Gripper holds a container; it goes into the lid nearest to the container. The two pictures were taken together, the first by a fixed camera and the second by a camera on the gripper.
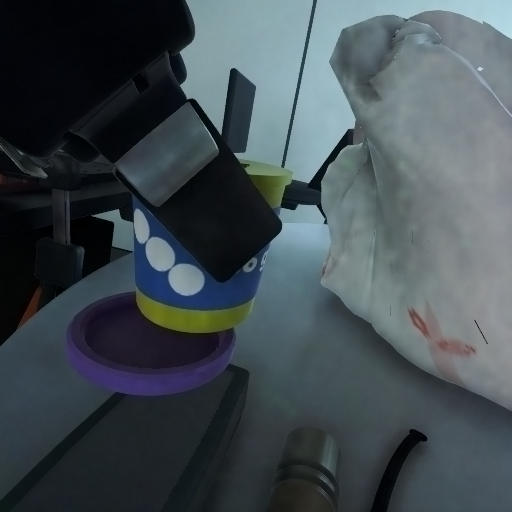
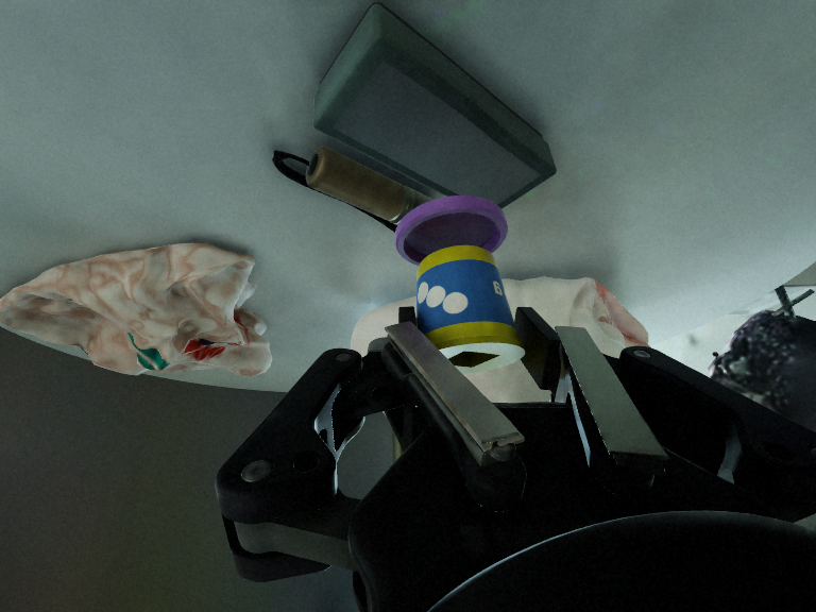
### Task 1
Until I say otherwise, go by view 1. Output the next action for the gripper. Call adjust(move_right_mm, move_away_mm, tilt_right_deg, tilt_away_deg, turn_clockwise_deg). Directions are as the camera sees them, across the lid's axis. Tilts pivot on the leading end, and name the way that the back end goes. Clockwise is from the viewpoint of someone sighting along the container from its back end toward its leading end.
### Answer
adjust(-11.8, -5.8, 2, 0, 0)
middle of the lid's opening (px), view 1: [156, 324]
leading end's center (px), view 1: [195, 303]
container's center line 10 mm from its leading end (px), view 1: [197, 276]
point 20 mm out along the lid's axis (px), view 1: [161, 267]
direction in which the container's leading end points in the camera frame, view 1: [-0.13, 0.93, 0.33]
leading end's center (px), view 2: [455, 266]
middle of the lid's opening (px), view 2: [451, 242]
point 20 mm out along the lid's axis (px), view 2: [455, 281]
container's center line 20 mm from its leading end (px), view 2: [460, 303]
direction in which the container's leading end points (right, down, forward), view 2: [-0.06, -0.91, 0.42]
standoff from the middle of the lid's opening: 0.0057 m
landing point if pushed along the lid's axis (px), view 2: [454, 256]
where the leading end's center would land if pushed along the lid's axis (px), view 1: [193, 318]
